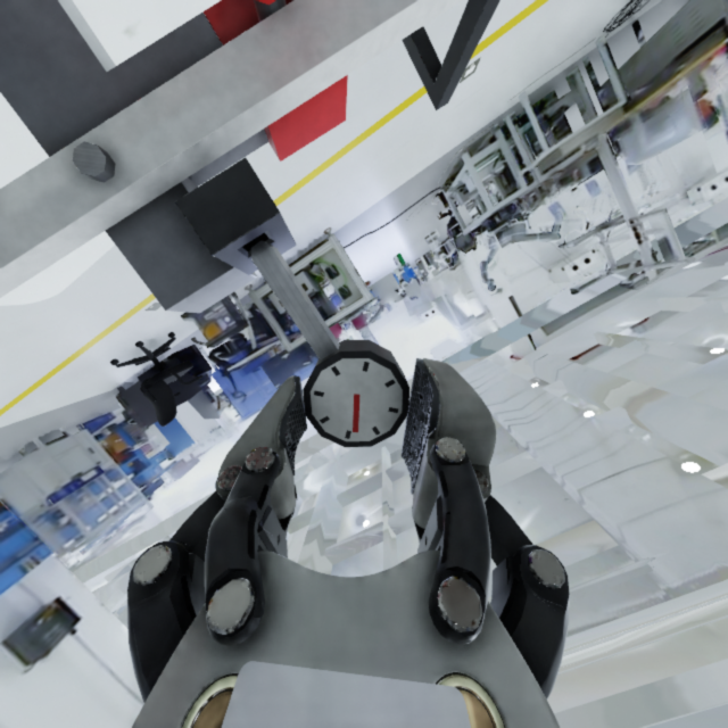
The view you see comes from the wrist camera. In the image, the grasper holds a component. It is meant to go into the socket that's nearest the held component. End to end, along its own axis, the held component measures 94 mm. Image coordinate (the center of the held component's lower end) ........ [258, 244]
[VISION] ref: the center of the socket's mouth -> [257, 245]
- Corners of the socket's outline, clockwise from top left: [238, 249], [266, 231], [273, 241], [249, 257]
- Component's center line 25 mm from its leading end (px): [296, 301]
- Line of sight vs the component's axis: 76°
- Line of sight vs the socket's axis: 71°
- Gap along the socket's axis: 1 mm
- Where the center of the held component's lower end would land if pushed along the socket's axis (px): [256, 241]

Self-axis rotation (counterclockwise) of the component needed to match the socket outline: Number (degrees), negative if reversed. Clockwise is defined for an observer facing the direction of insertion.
-9

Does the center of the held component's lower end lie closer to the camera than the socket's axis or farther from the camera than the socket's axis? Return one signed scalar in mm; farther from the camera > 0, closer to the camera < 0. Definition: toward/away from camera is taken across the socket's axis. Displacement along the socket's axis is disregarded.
-4

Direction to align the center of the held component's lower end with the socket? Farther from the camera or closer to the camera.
Farther

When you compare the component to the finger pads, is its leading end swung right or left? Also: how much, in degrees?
31° left

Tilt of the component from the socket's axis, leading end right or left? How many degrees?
1° left

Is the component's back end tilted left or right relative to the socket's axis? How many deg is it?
1° right

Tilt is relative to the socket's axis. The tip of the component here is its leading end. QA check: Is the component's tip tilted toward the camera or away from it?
The tip is tilted 5° toward the camera.

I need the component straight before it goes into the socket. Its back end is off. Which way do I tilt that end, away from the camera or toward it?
Toward the camera.
